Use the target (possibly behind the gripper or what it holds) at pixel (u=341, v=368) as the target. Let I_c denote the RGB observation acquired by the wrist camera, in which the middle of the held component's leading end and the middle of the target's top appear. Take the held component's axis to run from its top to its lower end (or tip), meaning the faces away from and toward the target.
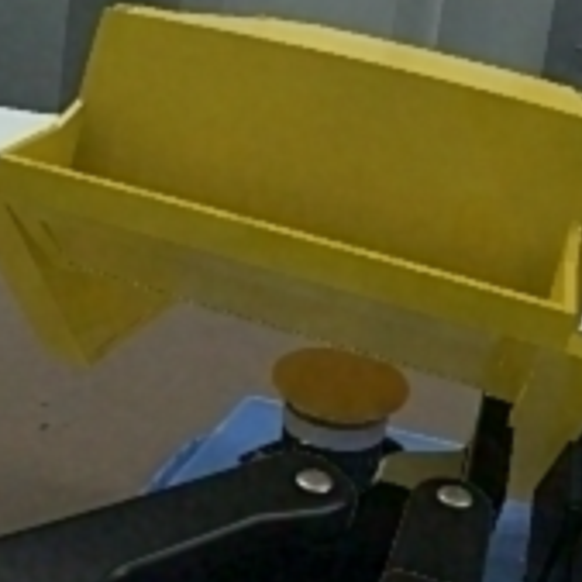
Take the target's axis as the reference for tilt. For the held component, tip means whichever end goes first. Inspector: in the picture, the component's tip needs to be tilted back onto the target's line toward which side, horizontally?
Right
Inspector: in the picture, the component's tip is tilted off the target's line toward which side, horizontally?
Left
